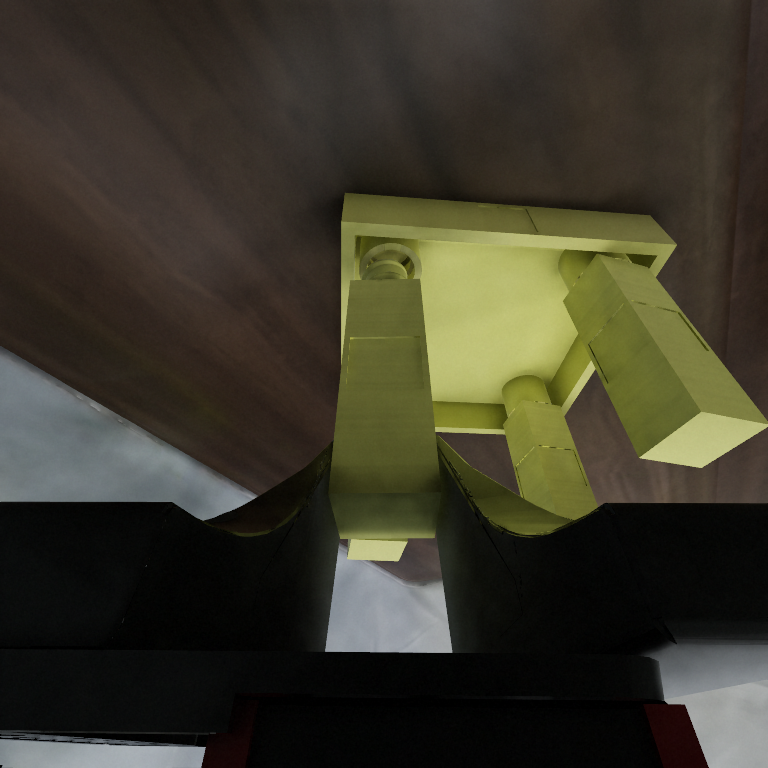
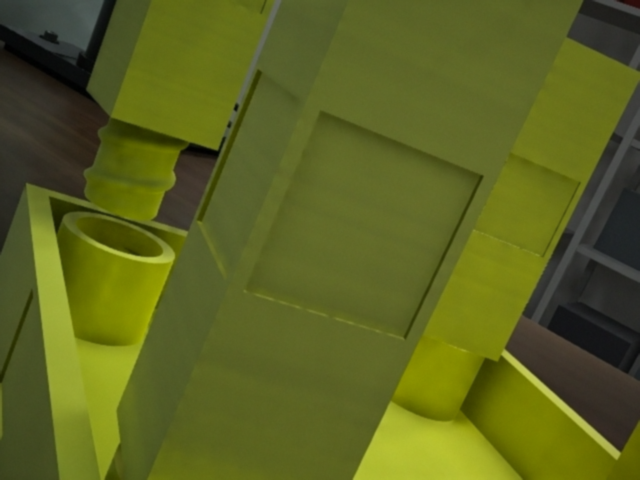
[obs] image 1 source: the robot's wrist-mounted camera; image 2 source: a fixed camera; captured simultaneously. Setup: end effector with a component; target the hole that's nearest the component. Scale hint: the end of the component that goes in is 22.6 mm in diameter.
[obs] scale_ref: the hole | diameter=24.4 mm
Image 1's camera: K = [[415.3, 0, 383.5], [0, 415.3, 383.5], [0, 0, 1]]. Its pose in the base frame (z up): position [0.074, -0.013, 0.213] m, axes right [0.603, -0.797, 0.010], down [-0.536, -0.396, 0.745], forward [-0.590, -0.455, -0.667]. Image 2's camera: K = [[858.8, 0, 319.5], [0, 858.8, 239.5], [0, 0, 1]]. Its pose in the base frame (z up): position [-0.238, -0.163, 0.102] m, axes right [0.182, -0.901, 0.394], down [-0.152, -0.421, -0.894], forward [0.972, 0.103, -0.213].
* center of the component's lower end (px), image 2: (120, 205)

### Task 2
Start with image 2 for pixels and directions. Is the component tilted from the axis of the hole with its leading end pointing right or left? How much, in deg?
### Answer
1° right
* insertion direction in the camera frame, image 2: [-0.39, 0.89, 0.21]
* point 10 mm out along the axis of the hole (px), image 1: (390, 283)
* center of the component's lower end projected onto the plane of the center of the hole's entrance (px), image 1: (386, 267)

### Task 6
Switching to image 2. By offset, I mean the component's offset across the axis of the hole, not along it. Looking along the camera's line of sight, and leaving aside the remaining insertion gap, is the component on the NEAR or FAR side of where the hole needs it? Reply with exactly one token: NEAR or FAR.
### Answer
FAR
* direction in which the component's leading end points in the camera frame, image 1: [0.00, -0.74, 0.68]
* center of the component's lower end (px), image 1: (386, 276)
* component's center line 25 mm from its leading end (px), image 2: (150, 120)
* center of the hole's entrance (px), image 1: (390, 271)
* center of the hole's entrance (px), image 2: (120, 236)
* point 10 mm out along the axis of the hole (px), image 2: (132, 204)
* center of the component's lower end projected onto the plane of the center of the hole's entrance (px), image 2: (110, 231)
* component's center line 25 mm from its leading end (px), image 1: (386, 307)

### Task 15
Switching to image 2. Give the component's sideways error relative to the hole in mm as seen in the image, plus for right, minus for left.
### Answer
-3.0 mm

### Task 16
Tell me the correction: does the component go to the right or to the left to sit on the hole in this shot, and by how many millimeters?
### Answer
To the right, 3.0 millimeters

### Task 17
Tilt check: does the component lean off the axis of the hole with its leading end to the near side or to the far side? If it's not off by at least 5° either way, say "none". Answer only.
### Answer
none

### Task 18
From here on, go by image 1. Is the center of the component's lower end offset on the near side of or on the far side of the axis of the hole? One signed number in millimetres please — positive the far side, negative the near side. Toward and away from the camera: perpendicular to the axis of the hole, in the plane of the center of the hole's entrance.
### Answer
-2.8

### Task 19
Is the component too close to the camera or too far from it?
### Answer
Too close
